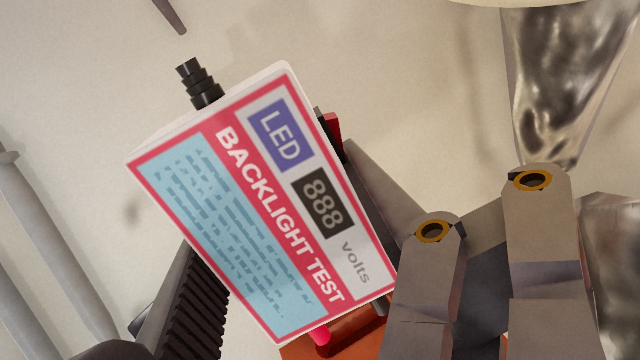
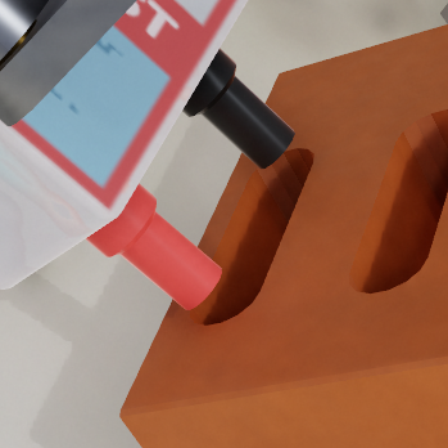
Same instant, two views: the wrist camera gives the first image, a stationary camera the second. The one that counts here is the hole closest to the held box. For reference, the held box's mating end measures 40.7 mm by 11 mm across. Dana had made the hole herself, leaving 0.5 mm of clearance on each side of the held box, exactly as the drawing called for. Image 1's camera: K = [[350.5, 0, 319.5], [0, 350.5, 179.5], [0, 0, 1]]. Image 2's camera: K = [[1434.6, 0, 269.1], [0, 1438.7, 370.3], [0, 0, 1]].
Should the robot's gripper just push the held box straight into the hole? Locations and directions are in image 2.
Not yet. Tilt the held box's back end 17° to the right and 11° nearer to the camera, pivoting on its leading end. Twist it 9° anticlockwise, as seen from its back end. Then guide it straight in.
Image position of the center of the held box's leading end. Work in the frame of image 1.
[352, 323]
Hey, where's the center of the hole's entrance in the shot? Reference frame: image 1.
[356, 325]
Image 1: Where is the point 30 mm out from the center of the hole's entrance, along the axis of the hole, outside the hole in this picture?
[335, 298]
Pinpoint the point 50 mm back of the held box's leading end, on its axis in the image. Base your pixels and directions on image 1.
[297, 241]
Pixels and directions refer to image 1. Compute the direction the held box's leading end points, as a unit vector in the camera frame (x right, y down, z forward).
[0.46, 0.79, 0.39]
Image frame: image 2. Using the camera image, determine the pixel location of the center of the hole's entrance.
[254, 231]
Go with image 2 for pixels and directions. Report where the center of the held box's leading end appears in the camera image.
[241, 216]
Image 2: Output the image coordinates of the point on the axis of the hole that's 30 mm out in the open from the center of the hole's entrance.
[158, 70]
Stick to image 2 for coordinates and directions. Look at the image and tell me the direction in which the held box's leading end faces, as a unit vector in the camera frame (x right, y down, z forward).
[0.72, 0.60, 0.36]
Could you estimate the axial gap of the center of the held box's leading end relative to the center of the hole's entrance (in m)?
0.003 m
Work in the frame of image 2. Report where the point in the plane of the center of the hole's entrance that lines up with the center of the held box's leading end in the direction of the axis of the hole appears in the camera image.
[251, 233]
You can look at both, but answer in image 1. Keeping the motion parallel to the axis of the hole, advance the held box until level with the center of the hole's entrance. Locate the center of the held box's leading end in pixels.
[355, 325]
